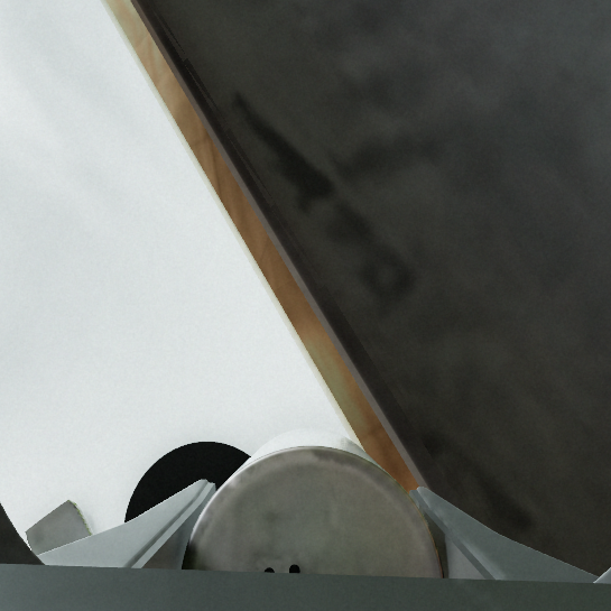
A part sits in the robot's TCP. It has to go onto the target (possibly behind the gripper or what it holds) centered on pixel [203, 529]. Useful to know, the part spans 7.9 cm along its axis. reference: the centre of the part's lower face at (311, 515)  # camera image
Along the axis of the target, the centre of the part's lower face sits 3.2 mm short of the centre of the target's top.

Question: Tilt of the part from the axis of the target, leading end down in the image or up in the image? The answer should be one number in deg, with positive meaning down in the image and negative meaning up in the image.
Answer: -4

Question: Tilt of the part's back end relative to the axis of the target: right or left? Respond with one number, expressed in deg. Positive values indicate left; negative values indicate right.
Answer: -1

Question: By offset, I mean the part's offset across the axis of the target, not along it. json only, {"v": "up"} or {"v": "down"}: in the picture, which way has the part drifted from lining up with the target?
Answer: {"v": "up"}

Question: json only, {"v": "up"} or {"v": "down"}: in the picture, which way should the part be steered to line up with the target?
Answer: {"v": "down"}
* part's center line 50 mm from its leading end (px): (311, 554)
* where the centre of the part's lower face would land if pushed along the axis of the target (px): (311, 514)
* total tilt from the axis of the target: 4°
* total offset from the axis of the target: 22.0 mm
